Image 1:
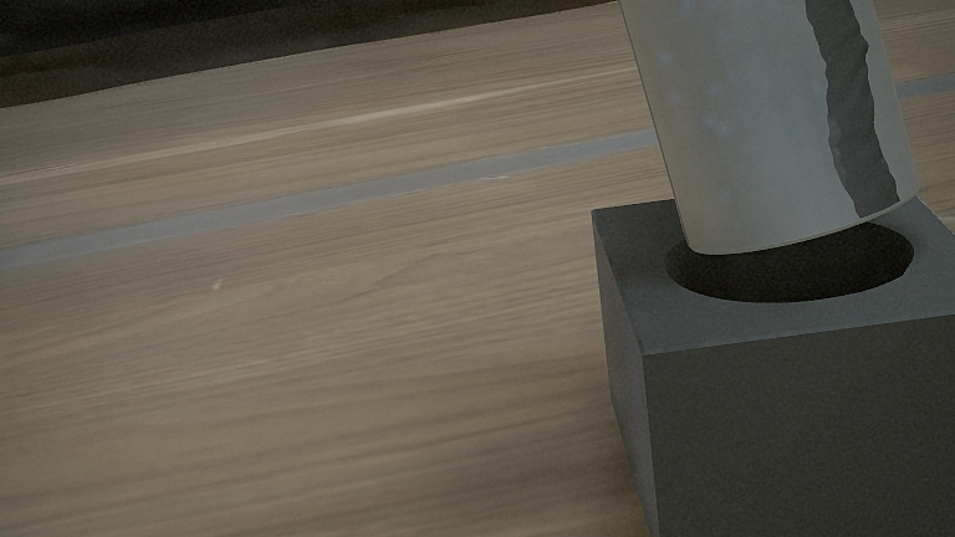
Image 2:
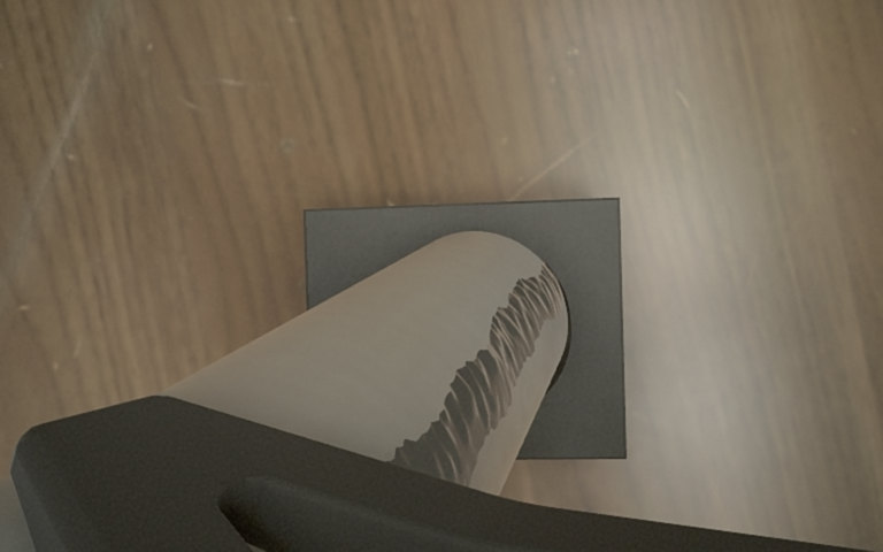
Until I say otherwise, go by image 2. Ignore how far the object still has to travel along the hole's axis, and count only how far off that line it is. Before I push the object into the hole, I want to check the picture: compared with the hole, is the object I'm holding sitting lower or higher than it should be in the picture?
higher
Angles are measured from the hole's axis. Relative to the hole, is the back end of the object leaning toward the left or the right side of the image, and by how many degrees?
Toward the left side, 9 degrees
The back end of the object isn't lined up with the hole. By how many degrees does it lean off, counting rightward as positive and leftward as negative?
-9°
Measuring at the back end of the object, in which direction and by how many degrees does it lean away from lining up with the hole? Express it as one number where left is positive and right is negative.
+9°
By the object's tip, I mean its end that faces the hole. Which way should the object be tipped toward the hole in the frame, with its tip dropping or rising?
dropping
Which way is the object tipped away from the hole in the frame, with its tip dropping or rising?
rising
